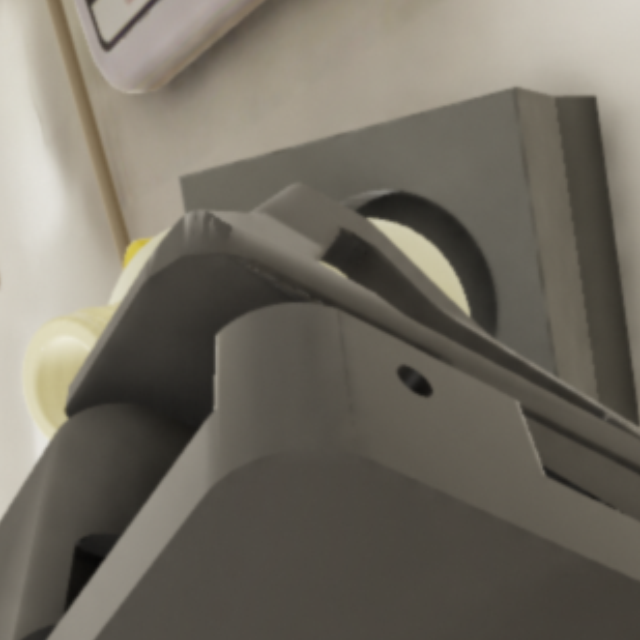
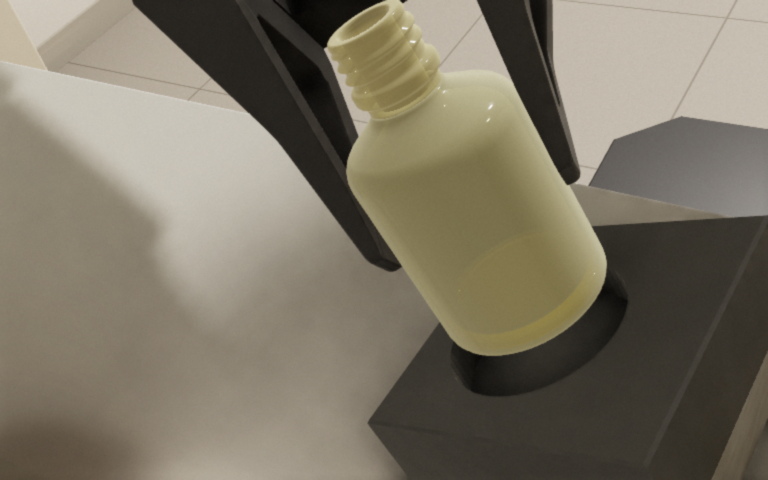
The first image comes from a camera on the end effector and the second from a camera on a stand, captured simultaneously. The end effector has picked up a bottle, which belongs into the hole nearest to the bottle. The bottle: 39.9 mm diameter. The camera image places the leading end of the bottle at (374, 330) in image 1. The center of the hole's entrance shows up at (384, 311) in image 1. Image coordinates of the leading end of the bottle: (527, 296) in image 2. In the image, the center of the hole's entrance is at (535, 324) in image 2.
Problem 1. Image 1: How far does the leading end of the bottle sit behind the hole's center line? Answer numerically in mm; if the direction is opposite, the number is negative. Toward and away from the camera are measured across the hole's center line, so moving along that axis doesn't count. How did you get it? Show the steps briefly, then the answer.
Image 1: leading end at (374, 330), hole at (384, 311)
Image 2: leading end at (527, 296), hole at (535, 324)
Let g be the gap along the axis, d the offset away from image 1's camera, and s the offset downward in image 1
s ≈ 3.1 mm
In image 1 it looks 2.4 mm out along the axis: 0.48 g + 0.88 d - 0.01 s = 2.4
In image 2 it looks 6.4 mm out along the axis: 0.83 g - 0.4 d + 0.4 s = 6.4
Solving: g = 6.0 mm, d = -0.5 mm
=> -0.5
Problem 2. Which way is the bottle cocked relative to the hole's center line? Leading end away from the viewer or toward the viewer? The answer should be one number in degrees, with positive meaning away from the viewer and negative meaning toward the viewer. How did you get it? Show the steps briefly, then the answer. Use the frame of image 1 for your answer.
If it were straight, the bottle would be seen about 30° from end-on
It's seen about 31° from end-on
Its rear end leans 31 - 30 = 1° away from the viewer, so its leading end points toward the viewer
=> -1
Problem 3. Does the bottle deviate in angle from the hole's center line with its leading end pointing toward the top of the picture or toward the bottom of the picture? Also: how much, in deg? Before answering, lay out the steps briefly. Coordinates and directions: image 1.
Leading end at (374, 330)
50 mm back along its center line: (194, 362)
If it were straight, that would be at (201, 369)
The difference has a component of 7.9 px toward the top of the picture
At about 7.18 px/mm, that's 7.9 / 7.18 = 1.1 mm
Its rear end leans asin(1.1 / 50) = 1° that way, so its leading end points toward the bottom of the picture
=> 1° down
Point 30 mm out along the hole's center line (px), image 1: (295, 328)
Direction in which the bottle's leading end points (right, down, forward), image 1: [0.55, -0.12, 0.82]
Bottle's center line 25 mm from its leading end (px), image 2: (477, 213)
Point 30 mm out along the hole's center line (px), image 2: (475, 224)
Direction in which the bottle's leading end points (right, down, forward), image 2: [0.50, 0.74, 0.44]
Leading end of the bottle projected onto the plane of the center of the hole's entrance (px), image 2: (538, 314)
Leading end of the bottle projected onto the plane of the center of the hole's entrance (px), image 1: (390, 327)
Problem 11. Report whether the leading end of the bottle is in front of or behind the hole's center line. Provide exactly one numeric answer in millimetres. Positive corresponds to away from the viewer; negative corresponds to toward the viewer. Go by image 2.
2.6
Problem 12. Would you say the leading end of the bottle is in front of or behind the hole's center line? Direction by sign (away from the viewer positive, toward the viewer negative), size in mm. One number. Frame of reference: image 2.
2.6
